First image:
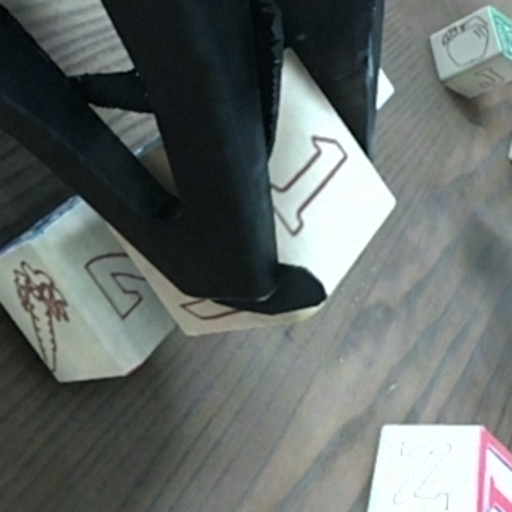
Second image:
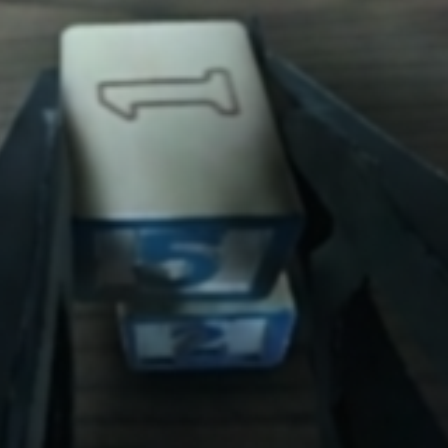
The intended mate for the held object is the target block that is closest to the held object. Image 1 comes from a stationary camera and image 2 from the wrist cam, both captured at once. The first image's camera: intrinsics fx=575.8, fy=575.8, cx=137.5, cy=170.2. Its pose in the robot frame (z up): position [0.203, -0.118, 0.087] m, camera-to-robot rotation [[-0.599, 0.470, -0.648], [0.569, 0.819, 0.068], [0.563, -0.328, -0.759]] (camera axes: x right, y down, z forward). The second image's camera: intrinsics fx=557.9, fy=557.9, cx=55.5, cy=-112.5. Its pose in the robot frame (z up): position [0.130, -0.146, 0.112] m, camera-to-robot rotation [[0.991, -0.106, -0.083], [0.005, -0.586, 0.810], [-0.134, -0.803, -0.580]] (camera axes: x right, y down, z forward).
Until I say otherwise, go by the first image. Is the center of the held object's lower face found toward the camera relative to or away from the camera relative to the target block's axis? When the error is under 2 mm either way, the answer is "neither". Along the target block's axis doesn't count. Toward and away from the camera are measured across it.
Away
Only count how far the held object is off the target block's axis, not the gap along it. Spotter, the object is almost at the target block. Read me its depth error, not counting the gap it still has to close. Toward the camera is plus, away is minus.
-5.5 mm
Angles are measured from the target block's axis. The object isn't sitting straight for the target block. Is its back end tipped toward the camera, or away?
Toward
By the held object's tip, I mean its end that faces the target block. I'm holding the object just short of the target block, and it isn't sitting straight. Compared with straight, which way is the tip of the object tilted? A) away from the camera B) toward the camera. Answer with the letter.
A
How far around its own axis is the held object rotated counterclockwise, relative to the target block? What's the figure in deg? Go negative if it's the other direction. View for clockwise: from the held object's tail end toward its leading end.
-0.4
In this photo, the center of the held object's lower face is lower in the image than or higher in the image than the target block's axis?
Higher
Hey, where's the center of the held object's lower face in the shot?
(183, 218)
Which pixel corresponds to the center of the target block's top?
(134, 258)
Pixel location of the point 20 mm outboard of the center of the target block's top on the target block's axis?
(202, 232)
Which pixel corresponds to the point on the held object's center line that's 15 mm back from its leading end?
(236, 195)
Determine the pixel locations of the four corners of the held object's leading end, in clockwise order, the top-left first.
(79, 192), (184, 115), (270, 239), (182, 337)
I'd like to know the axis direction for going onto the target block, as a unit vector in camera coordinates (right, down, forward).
[-0.56, 0.33, 0.76]
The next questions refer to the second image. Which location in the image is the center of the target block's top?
(190, 217)
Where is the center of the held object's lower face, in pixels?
(156, 201)
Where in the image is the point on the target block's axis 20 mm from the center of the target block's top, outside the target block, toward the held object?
(191, 162)
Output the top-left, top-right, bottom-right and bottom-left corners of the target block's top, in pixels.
(109, 145), (245, 136), (295, 311), (122, 318)
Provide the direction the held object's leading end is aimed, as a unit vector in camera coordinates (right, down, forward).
[0.06, 0.80, 0.60]
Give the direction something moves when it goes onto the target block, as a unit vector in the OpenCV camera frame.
[0.13, 0.80, 0.58]
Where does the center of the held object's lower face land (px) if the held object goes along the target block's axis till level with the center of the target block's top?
(158, 230)
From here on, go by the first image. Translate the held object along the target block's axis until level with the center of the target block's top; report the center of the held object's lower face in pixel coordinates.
(148, 233)
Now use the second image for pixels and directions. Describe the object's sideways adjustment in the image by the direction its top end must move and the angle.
Left, 4.3°
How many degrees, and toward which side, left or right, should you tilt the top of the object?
4.3 degrees, left
